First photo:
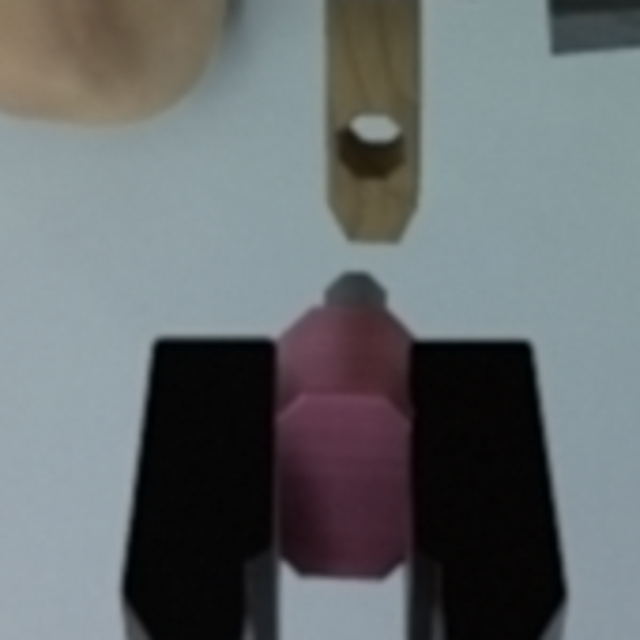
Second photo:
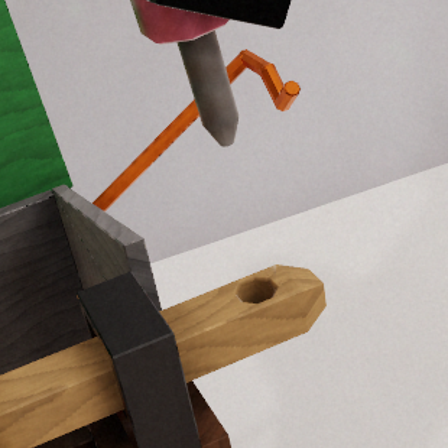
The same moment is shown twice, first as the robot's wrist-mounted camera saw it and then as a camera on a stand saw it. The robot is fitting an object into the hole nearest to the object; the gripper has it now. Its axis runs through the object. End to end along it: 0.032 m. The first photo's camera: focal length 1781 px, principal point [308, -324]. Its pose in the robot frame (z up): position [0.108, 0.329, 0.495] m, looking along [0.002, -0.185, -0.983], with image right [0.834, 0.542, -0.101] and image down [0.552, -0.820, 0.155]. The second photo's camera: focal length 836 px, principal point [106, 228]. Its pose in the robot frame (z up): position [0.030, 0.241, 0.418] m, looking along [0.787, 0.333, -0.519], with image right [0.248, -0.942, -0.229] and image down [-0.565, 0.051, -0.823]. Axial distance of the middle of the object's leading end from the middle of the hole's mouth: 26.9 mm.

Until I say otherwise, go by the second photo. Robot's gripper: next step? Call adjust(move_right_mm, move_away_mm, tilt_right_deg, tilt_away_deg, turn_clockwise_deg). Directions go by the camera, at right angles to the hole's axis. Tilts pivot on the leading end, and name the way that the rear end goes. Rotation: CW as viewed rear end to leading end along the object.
adjust(0.4, -0.5, 6, 0, 0)
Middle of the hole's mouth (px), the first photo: [372, 147]
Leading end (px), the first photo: [357, 282]
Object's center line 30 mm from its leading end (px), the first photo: [343, 472]
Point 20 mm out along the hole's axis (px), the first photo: [356, 244]
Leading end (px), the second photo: [227, 144]
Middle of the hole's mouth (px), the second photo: [255, 290]
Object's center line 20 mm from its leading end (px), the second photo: [190, 17]
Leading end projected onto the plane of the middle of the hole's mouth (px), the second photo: [253, 288]
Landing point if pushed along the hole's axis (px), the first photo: [378, 145]
